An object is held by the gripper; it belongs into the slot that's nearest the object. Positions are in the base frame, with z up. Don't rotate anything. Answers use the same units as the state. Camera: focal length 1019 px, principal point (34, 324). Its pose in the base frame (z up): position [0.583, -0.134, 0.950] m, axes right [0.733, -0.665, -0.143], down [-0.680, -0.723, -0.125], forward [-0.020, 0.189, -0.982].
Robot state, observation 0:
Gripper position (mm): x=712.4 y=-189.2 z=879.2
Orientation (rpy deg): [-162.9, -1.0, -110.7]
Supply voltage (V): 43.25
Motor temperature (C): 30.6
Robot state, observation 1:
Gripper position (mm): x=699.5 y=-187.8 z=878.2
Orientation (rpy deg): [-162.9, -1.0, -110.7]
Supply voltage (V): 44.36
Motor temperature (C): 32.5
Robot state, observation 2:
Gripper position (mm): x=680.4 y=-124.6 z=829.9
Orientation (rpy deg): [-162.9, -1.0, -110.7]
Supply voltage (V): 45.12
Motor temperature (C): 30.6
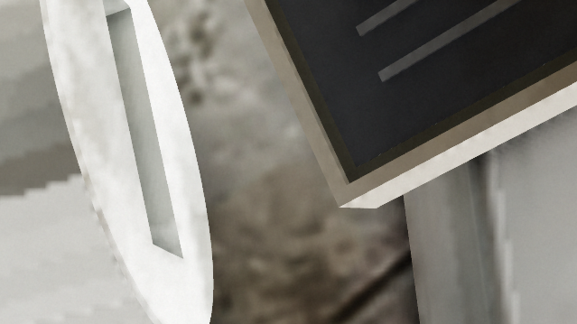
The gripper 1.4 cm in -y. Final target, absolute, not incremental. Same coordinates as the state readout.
x=680.4 y=-138.6 z=829.9

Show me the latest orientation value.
[-162.9, -1.0, -110.7]

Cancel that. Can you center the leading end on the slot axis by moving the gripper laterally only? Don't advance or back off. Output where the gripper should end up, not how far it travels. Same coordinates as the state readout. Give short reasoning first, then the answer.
Now at x=680.4 y=-124.6 z=829.9
Move by x=0.9 y=2.0 z=1.3
x: 680.4 + 0.9 = 681.3
y: -124.6 + 2.0 = -122.6
z: 829.9 + 1.3 = 831.2
Answer: x=681.3 y=-122.6 z=831.2
